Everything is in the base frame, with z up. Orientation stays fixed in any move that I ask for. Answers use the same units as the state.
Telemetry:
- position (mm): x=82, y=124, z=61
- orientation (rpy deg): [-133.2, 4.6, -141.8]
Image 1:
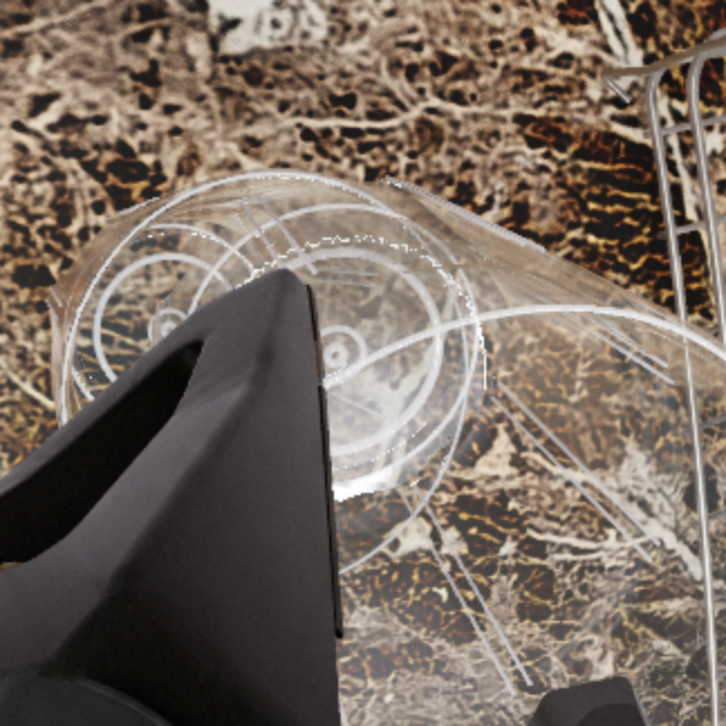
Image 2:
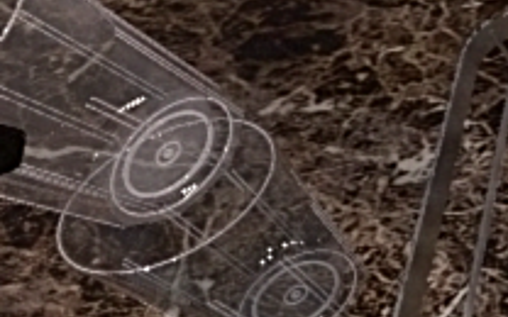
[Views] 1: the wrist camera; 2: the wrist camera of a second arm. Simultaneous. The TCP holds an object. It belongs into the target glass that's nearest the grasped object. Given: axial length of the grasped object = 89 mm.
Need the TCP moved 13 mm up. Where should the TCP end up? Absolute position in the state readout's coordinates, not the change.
x=82, y=124, z=74
